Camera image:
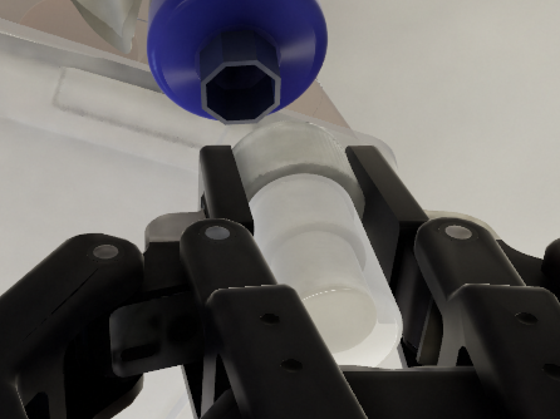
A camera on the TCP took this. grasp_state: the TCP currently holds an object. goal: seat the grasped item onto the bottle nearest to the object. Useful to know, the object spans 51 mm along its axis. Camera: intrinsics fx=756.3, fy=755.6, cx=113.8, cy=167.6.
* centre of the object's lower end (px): (284, 176)
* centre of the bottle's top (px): (240, 93)
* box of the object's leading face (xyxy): [221, 120, 347, 227]
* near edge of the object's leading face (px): (276, 121)
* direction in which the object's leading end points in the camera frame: [0.02, -0.51, 0.86]
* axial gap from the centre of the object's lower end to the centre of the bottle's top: 37.5 mm
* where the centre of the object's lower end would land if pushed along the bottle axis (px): (268, 77)

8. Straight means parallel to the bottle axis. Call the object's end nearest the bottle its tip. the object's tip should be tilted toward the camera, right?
yes

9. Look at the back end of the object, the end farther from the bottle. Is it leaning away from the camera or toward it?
Toward it

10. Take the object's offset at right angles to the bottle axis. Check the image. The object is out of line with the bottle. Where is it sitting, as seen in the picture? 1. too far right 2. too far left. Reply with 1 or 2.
1

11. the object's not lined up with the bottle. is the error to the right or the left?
to the right

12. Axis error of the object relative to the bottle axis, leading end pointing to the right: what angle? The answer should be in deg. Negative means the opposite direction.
-4

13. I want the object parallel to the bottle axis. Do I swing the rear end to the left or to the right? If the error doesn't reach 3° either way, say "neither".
left

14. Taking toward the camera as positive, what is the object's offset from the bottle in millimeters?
3.9 mm

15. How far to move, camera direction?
3.9 mm away from the camera.
